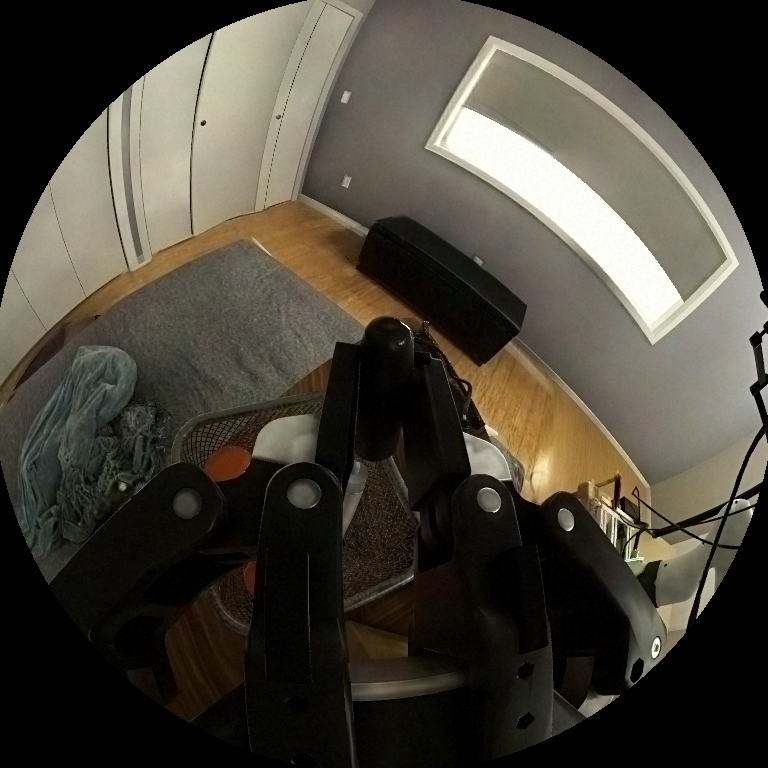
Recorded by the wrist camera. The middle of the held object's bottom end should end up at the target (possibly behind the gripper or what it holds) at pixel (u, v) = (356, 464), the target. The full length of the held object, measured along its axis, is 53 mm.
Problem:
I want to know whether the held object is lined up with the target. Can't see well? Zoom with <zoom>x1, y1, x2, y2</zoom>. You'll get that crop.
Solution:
<zoom>310, 380, 430, 500</zoom>
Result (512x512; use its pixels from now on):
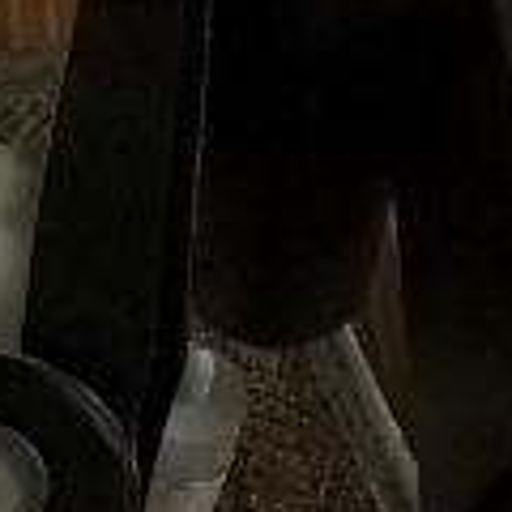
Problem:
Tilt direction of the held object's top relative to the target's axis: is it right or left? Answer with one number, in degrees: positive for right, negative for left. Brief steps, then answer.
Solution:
Leading end at (272, 257)
30 mm back along its center line: (305, 30)
If it were straight, that would be at (396, 104)
The difference has a component of 85.6 px left
At about 13.96 px/mm, that's 85.6 / 13.96 = 6.1 mm
Its top leans asin(6.1 / 30) = 12° that way, so its leading end points right
=> -12
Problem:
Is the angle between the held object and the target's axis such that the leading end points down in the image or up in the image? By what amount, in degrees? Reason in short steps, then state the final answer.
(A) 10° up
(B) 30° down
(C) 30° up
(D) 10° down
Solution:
Leading end at (272, 257)
30 mm back along its center line: (305, 30)
If it were straight, that would be at (396, 104)
The difference has a component of 67.3 px up in the image
At about 12.58 px/mm, that's 67.3 / 12.58 = 5.3 mm
Its top leans asin(5.3 / 30) = 10° that way, so its leading end points down in the image
=> D
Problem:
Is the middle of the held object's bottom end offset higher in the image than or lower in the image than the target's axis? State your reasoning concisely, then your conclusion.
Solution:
Leading end at (272, 257), target at (199, 362)
Gap along the axis ≈ 28.1 mm
Pushed straight on, it lands at (201, 342)
Its miss has a component of 19.9 px up in the image
Scale that way ≈ 8.56 px/mm
Offset = 19.9 / 8.56 = 2.3 mm
=> higher
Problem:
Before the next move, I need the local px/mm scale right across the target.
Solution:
8.9
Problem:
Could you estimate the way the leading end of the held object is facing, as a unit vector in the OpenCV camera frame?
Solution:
[-0.11, 0.68, 0.72]
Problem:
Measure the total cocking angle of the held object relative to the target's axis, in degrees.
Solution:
16
